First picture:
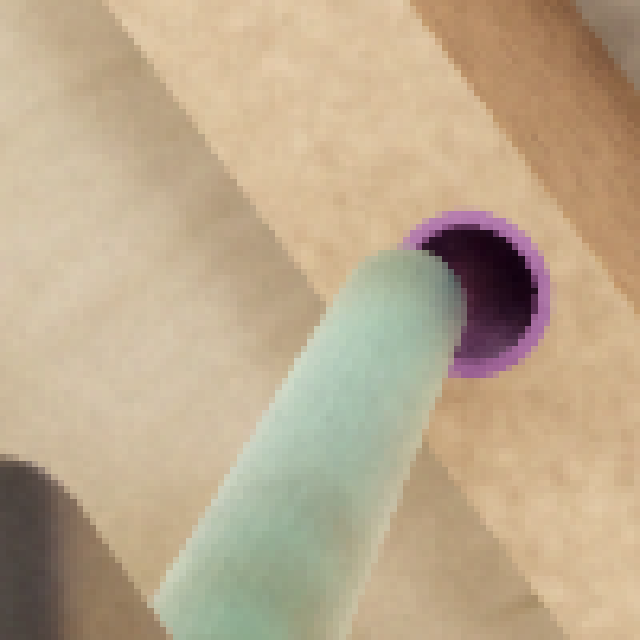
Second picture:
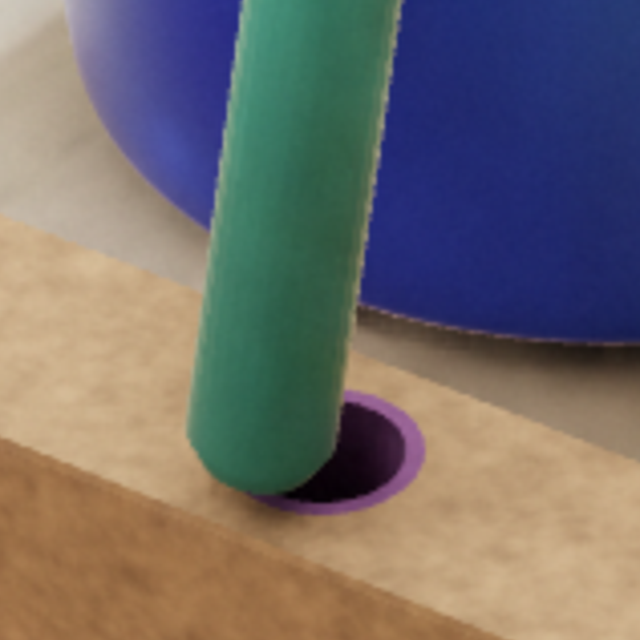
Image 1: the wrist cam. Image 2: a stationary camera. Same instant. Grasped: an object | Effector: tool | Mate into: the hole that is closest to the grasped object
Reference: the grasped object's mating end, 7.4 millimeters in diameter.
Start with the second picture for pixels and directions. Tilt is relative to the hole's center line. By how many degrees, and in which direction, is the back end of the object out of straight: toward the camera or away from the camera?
3°, away from the camera

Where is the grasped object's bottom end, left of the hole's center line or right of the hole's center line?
left

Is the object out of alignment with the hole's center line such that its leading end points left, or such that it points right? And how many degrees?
left, 8°

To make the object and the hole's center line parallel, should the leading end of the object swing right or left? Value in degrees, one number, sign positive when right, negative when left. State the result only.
8

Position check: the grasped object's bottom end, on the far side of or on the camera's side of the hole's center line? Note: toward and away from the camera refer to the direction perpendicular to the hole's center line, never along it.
camera's side

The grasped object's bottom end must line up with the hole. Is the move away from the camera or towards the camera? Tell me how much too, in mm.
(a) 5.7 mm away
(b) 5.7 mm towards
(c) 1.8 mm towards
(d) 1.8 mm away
d
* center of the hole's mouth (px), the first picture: (468,293)
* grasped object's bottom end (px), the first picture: (404,305)
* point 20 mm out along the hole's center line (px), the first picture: (392,347)
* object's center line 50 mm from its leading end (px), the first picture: (325,463)
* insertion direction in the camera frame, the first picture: [0.25, -0.15, 0.96]
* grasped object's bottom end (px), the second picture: (256,460)
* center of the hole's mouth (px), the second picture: (323,451)
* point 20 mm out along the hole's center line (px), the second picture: (313,124)
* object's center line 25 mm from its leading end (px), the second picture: (316,35)
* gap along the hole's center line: 1.0 mm
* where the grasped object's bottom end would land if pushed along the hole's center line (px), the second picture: (257,475)
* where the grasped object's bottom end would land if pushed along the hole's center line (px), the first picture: (408,303)

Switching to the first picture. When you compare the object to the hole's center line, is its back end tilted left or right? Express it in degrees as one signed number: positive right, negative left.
8

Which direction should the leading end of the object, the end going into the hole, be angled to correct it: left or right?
right
